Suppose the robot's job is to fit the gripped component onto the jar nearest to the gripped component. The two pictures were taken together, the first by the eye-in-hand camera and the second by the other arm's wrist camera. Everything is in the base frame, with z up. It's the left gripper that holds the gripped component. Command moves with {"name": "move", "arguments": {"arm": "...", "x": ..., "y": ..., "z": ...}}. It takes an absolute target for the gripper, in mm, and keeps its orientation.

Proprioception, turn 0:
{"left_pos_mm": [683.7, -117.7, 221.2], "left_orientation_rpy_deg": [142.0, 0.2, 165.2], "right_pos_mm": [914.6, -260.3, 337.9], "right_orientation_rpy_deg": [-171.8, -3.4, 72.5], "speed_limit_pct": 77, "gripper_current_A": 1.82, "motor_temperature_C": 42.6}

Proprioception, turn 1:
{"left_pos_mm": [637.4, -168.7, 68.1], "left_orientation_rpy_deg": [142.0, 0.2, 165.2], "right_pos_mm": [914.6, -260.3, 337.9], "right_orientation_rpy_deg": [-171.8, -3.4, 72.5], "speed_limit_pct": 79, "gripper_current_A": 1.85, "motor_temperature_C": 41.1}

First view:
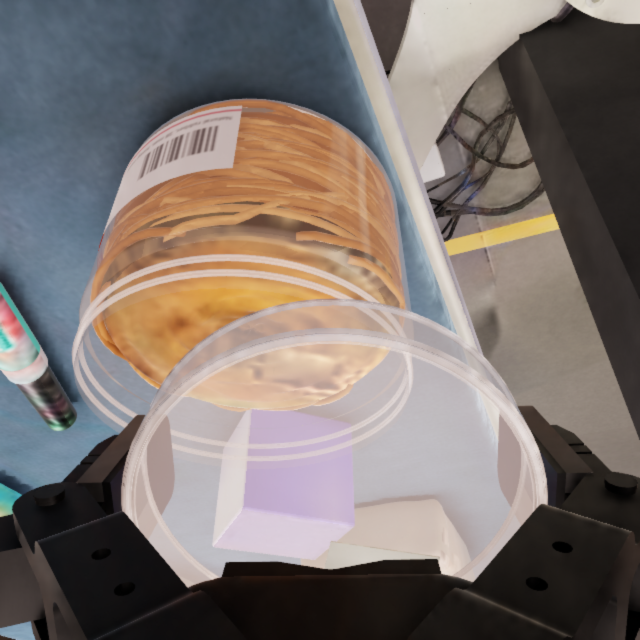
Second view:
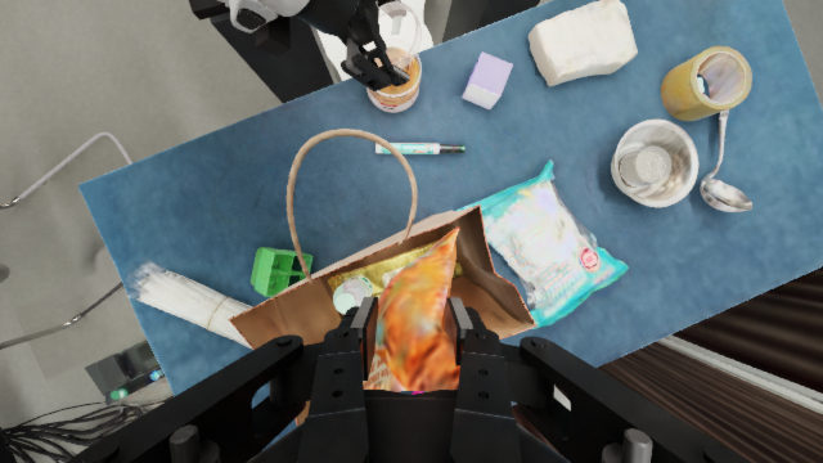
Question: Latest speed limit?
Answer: 79%

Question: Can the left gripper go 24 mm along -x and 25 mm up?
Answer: {"name": "move", "arguments": {"arm": "left", "x": 613.4, "y": -168.7, "z": 93.1}}

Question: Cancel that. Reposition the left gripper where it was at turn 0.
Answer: {"name": "move", "arguments": {"arm": "left", "x": 683.7, "y": -117.7, "z": 221.2}}
